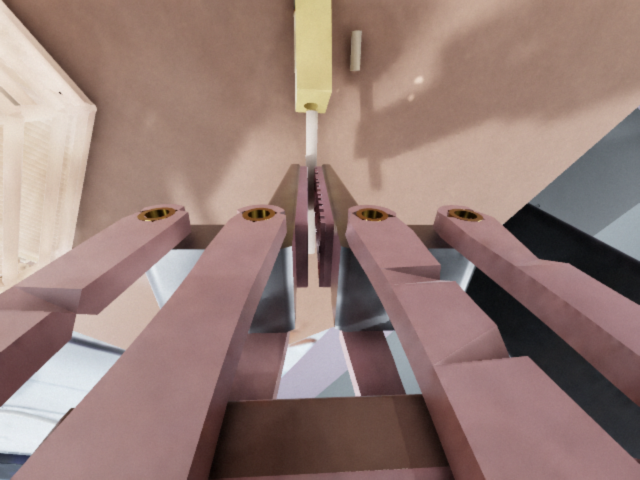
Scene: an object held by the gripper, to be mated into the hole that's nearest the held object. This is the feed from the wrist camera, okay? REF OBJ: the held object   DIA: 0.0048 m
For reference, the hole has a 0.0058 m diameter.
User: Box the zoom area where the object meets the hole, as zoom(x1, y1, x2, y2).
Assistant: zoom(260, 80, 360, 180)
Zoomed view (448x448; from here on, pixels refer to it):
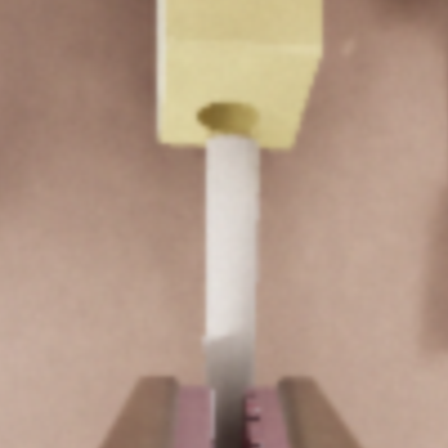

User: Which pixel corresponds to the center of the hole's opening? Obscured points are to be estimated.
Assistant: [228, 117]

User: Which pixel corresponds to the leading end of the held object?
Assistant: [232, 142]

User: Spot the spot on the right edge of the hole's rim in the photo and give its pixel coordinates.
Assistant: [260, 117]

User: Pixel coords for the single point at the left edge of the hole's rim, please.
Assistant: [196, 117]

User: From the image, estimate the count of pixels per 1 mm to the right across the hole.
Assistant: 11.1

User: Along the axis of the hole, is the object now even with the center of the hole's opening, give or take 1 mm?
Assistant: yes

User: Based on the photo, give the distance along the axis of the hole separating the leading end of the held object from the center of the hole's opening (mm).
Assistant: 0.9 mm

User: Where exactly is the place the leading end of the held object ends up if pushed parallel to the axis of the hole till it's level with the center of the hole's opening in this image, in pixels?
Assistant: [232, 132]

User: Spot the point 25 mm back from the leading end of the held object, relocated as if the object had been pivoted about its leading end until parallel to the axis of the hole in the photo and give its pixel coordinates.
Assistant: [236, 415]

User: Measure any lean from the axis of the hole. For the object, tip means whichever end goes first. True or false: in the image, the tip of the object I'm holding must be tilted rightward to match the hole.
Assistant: False

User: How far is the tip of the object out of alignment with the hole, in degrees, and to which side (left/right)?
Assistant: 2 degrees, right

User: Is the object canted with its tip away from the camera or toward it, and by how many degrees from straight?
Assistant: Tip toward the camera, 13°

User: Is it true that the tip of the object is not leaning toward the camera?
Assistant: No

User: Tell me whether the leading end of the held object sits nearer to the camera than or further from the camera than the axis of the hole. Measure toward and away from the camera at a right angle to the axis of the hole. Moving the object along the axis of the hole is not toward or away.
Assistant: further

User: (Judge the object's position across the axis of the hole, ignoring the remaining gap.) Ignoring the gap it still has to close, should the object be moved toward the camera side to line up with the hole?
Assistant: Yes
